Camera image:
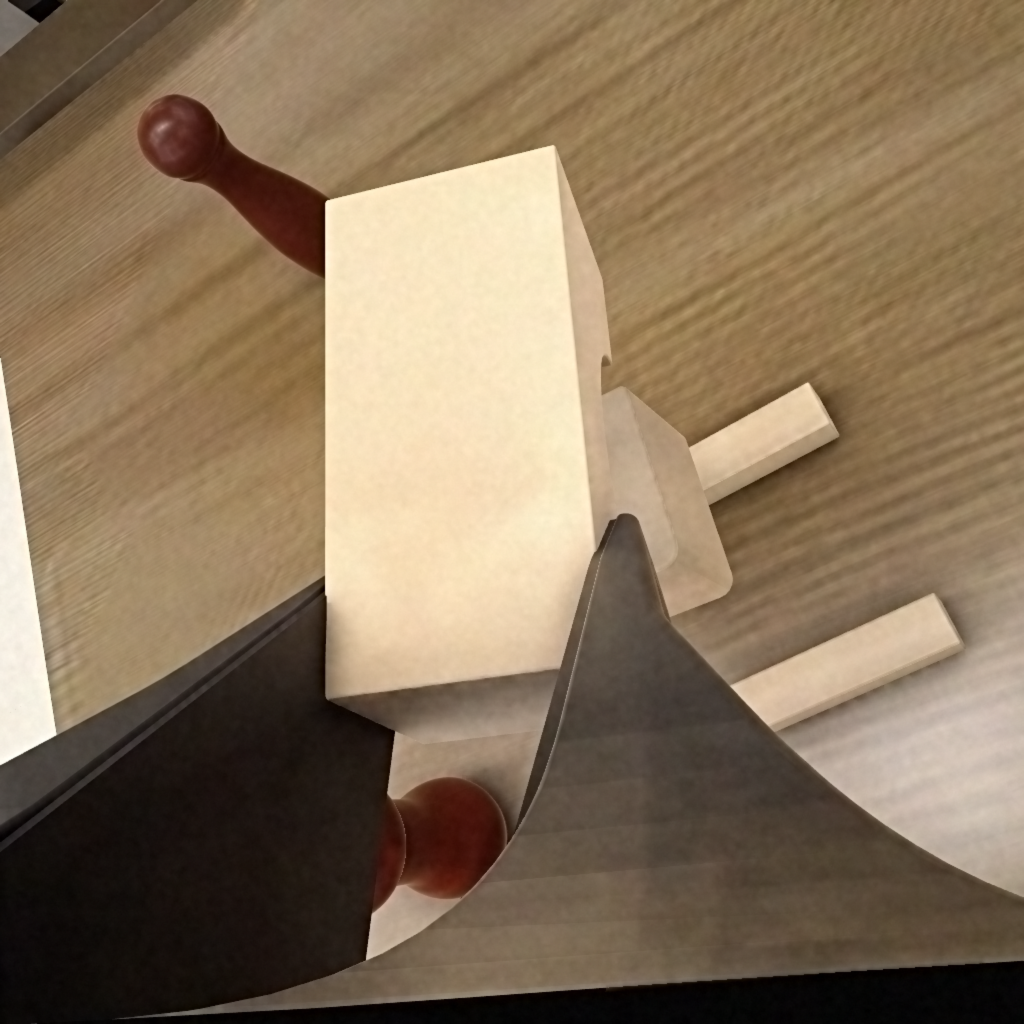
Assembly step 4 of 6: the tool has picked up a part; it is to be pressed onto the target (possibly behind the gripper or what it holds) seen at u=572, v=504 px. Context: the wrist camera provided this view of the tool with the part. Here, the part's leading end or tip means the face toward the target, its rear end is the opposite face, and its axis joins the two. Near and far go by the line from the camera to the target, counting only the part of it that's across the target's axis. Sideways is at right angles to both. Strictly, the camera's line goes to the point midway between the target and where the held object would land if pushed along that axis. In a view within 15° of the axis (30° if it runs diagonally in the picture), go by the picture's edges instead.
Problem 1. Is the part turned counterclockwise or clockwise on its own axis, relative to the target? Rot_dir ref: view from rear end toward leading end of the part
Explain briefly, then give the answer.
Across its leading end, its midline runs from [415, 515] to [626, 479]
Matched to the target, that would run from [417, 531] to [622, 463]
So it's rolled about 10° clockwise
Final answer: Clockwise
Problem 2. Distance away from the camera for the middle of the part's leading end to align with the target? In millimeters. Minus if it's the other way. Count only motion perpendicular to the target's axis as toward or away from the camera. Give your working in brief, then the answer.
Leading end at [518, 498], target at [572, 504]
Gap along the axis ≈ 26.8 mm
Pushed straight on, it lands at [598, 537]
Its miss has a component of 37.5 px toward the camera
Scale that way ≈ 5.76 px/mm
Offset = 37.5 / 5.76 = 6.5 mm
Final answer: 6.5
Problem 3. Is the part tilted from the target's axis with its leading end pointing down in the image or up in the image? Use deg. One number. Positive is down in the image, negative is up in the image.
12
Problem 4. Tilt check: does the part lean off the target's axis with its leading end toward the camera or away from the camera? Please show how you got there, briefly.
Leading end at [518, 498]
20 mm back along its center line: [472, 435]
If it were straight, that would be at [439, 459]
The difference has a component of 15.7 px toward the camera
At about 7.12 px/mm, that's 15.7 / 7.12 = 2.2 mm
Its rear end leans asin(2.2 / 20) = 6° that way, so its leading end points away from the camera
Final answer: Away
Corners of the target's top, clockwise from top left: [473, 454], [624, 383], [684, 561], [519, 627]
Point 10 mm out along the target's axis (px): [544, 490]
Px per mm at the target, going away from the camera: 5.7
